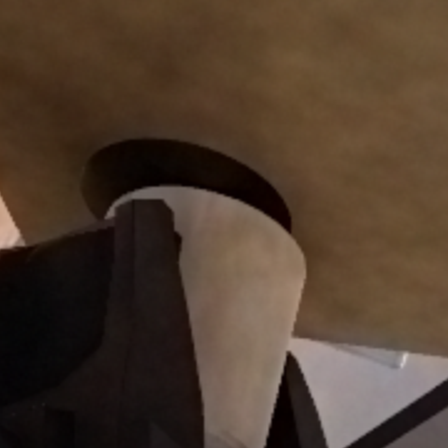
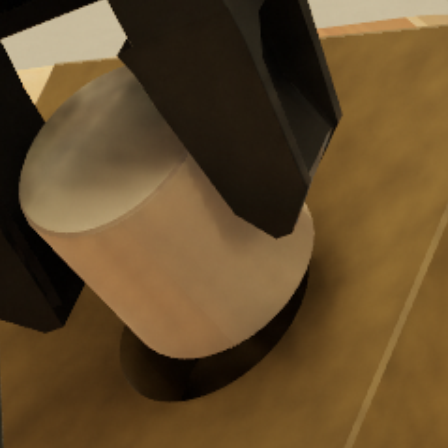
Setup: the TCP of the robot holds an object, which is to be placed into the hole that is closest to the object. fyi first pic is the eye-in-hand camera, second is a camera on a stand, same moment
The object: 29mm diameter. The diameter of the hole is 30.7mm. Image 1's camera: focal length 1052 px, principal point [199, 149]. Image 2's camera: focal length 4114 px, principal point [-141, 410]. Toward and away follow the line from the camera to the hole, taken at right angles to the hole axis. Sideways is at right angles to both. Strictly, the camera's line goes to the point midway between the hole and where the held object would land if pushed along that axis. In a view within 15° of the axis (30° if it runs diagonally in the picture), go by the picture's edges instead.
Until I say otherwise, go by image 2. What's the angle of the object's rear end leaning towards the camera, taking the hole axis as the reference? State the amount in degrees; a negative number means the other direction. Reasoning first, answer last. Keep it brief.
If it were straight, the object would be seen about 53° from end-on
It's seen about 51° from end-on
Its rear end leans 53 - 51 = 2° nearer to the camera, so its leading end points further from the camera
Answer: 2
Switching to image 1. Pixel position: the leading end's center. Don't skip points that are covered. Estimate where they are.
[205, 244]
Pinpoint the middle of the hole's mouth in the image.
[184, 208]
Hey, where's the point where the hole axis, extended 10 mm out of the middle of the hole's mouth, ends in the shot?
[166, 267]
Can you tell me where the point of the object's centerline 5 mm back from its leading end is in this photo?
[196, 274]
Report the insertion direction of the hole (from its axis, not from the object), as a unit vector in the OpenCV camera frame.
[0.24, -0.77, 0.59]
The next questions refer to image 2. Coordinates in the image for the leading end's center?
[225, 273]
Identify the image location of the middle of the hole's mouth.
[213, 310]
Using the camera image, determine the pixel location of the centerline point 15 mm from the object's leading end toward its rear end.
[166, 210]
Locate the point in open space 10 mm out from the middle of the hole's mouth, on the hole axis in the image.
[173, 267]
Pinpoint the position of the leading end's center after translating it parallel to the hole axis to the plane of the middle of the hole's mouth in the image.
[239, 289]
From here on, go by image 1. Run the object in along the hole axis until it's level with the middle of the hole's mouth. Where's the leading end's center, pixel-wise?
[211, 223]
